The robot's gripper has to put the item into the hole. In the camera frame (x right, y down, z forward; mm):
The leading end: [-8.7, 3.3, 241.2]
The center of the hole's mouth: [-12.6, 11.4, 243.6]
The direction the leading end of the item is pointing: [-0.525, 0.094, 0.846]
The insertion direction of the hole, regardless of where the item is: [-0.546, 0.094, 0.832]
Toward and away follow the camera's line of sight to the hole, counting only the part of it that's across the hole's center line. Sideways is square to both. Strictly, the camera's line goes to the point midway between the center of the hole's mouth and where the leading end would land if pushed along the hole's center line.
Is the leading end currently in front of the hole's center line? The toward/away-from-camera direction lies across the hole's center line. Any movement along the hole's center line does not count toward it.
no

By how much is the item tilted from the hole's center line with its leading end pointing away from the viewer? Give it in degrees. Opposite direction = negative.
1

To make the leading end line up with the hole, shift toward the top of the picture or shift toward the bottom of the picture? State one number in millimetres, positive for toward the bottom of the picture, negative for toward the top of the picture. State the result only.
7
